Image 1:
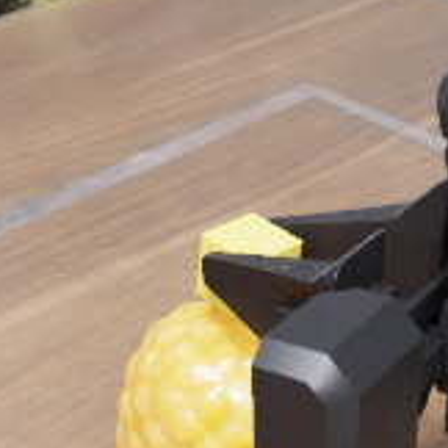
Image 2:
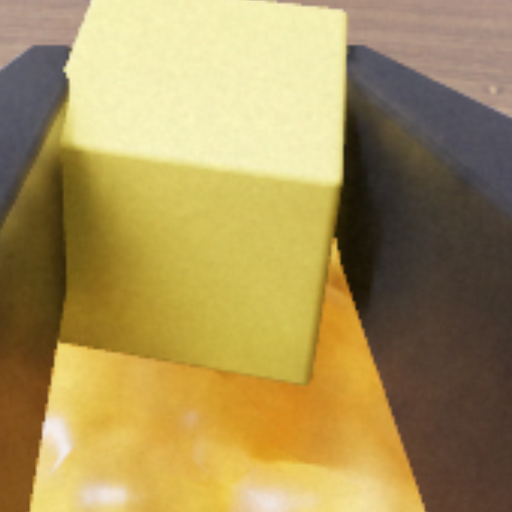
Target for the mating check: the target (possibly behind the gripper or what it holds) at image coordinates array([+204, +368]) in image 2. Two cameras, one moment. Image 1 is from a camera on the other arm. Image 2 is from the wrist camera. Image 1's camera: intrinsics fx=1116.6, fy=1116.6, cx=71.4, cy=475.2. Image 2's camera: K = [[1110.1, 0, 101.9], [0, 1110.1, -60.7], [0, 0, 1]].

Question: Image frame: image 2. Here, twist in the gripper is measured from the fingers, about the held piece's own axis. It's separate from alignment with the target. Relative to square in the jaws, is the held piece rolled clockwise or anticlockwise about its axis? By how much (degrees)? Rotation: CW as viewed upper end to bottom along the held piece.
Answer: Clockwise, 12.3 deg

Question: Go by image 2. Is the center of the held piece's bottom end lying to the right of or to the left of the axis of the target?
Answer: Left

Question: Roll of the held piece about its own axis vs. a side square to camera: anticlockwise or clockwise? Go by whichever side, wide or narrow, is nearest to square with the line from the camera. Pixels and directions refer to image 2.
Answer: Clockwise

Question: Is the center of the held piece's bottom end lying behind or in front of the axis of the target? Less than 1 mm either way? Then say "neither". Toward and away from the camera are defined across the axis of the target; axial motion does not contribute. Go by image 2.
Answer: Behind

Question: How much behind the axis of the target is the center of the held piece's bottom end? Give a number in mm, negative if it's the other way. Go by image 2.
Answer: +2.9
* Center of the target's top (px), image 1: (249, 325)
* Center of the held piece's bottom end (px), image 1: (243, 297)
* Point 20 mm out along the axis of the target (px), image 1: (255, 278)
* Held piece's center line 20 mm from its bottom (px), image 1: (250, 248)
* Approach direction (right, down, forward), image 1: [0.01, 0.73, 0.68]
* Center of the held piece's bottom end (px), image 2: (192, 265)
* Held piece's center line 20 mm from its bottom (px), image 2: (202, 108)
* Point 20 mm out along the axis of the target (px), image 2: (212, 222)
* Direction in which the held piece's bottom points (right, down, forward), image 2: [-0.01, 0.86, 0.50]
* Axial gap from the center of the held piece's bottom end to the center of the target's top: 11.3 mm
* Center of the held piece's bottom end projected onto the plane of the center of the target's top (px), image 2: (188, 343)
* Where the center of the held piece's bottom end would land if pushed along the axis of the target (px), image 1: (240, 323)
